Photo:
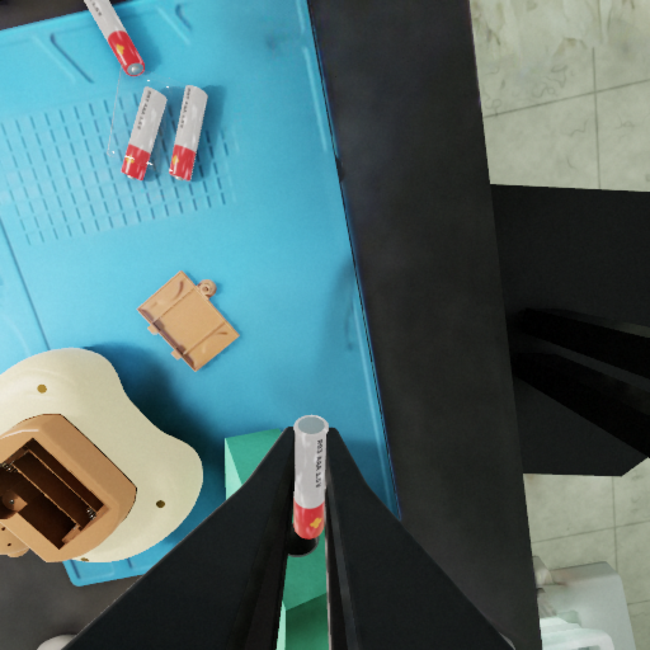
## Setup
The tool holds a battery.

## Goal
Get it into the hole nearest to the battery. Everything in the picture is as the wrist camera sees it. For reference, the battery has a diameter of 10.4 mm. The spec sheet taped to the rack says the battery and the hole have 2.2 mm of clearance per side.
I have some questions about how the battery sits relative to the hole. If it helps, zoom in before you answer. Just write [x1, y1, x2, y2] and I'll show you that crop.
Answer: [200, 410, 440, 650]
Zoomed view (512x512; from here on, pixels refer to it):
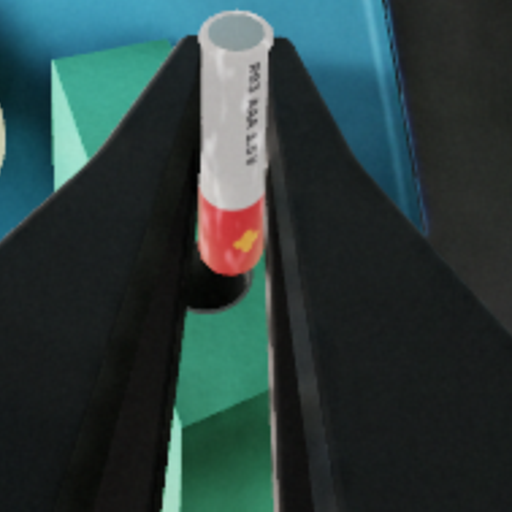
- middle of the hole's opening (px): [207, 274]
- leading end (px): [231, 250]
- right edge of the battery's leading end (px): [262, 250]
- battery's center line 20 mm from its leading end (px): [233, 159]
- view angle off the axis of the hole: 46°
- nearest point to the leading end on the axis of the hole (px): [209, 207]
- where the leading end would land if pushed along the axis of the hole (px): [228, 321]
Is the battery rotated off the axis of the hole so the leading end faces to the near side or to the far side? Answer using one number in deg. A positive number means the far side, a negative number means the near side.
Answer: 11
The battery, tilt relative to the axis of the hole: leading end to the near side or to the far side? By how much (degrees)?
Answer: 11° to the far side
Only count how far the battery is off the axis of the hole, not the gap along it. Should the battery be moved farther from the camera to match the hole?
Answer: Yes
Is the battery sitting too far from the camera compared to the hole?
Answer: No
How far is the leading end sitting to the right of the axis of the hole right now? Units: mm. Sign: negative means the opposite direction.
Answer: 3.9
